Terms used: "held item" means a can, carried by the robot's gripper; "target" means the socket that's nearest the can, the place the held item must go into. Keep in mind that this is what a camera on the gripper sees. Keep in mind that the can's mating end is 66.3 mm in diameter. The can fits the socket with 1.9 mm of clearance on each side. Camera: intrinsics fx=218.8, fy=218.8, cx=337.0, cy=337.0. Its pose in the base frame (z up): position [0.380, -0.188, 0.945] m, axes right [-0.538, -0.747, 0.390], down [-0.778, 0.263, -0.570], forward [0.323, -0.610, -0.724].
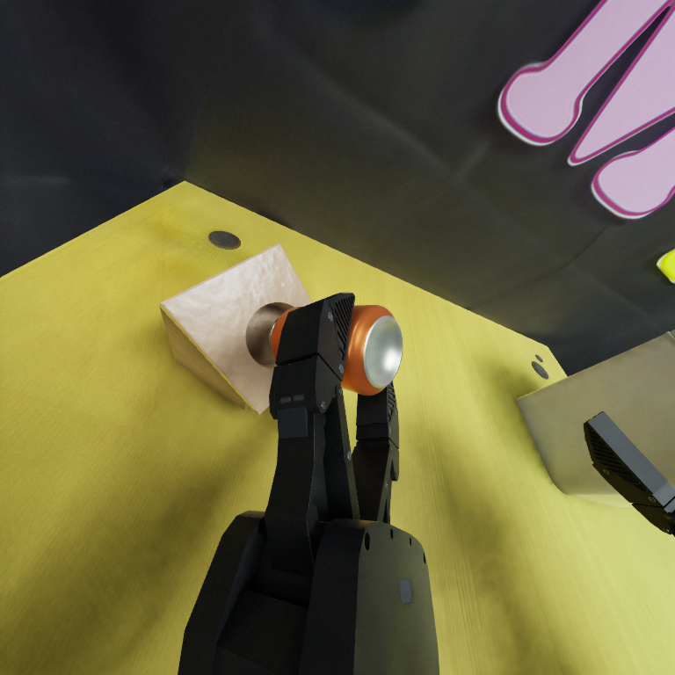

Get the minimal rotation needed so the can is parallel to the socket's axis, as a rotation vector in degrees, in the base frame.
[-4, 3, -4]
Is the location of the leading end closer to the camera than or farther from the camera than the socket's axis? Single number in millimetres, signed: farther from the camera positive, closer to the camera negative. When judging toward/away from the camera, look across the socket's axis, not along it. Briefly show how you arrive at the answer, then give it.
Leading end at (291, 338), socket at (280, 336)
Gap along the axis ≈ 3.1 mm
Pushed straight in, it lands at (290, 338)
Its miss has a component of 9.9 px farther from the camera
Scale that way ≈ 0.87 px/mm
Offset = 9.9 / 0.87 = 11.4 mm
Answer: 11.4
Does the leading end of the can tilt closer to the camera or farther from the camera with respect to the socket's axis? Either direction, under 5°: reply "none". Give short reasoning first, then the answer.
Leading end at (291, 338)
50 mm back along its center line: (323, 343)
If it were straight, that would be at (318, 341)
The difference has a component of 5.2 px farther from the camera
At about 0.9 px/mm, that's 5.2 / 0.9 = 5.8 mm
Its rear end leans asin(5.8 / 50) = 7° that way, so its leading end points closer to the camera
Answer: Closer
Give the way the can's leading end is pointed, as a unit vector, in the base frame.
[0.68, 0.10, -0.73]
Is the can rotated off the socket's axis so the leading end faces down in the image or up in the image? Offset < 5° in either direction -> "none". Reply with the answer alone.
none
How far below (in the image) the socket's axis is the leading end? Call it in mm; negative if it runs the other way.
0.7
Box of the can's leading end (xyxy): [268, 312, 311, 363]
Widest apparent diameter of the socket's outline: 68 px
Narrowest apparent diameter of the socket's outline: 63 px
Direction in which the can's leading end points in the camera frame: [-0.72, -0.08, 0.68]
